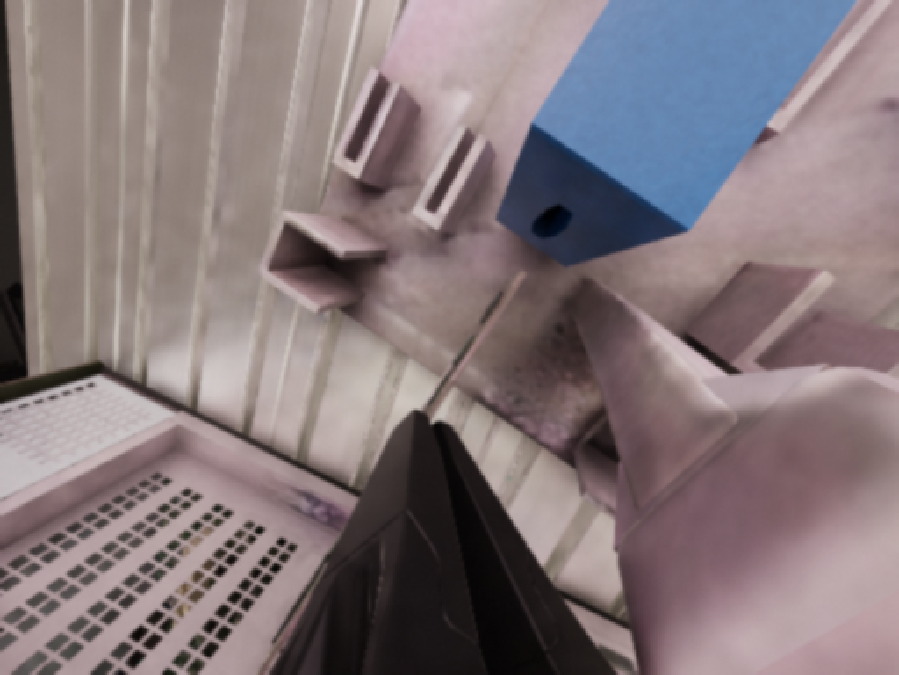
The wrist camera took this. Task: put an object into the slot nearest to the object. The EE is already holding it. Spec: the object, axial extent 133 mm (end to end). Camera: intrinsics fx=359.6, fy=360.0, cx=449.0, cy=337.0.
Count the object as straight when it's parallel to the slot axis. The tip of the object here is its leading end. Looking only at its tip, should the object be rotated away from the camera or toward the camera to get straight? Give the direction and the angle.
Toward the camera, 3°
